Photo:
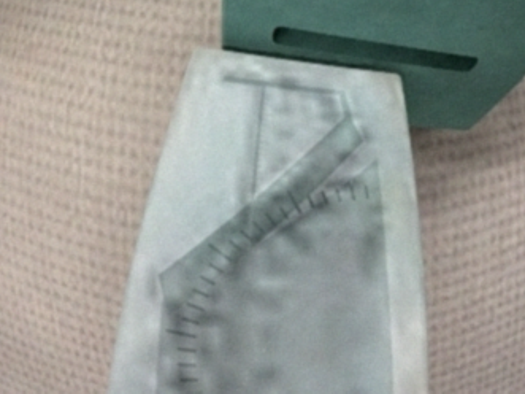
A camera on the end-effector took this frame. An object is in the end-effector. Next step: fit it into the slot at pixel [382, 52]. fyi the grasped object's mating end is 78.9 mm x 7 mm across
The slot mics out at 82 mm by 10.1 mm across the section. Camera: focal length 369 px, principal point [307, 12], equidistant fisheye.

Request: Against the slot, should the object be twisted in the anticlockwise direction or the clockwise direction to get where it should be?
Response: clockwise
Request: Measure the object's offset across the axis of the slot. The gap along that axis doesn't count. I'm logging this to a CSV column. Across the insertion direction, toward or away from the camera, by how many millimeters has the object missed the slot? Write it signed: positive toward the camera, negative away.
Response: -2
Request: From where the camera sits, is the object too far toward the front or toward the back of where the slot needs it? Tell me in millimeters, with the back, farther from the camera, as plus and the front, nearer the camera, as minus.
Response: +2 mm
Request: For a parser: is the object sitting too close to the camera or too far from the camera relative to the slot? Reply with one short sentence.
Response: It is too far from the camera.
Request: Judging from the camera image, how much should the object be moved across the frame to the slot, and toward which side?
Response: 31 mm toward the right
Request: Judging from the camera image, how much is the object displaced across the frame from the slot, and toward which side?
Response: 31 mm toward the left
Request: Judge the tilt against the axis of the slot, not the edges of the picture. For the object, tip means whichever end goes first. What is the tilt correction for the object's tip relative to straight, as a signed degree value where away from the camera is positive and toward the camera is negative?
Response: -6°
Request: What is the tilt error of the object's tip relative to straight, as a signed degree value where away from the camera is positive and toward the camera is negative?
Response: +6°
